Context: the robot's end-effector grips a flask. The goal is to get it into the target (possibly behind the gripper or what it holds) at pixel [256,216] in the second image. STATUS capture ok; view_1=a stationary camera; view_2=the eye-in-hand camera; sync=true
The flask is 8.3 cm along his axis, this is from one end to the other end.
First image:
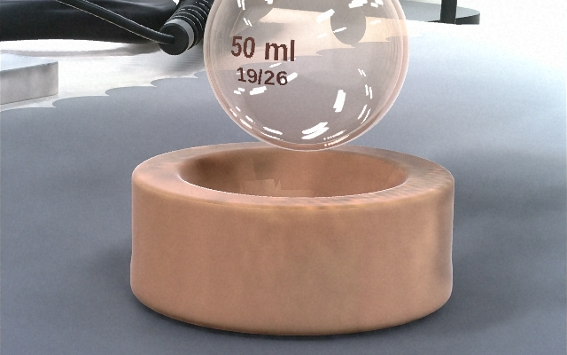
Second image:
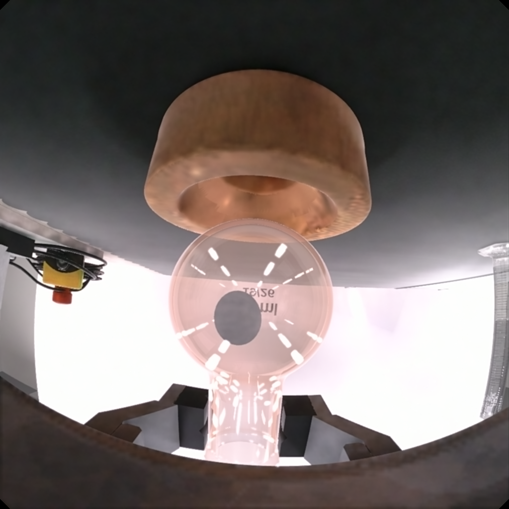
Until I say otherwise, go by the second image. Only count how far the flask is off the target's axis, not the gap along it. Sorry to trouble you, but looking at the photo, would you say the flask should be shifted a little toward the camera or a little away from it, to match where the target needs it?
away

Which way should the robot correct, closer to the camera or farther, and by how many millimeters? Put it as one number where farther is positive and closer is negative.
+6.2 mm

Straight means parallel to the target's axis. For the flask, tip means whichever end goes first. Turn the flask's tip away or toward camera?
away

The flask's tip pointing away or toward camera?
toward

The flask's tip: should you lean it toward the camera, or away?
away
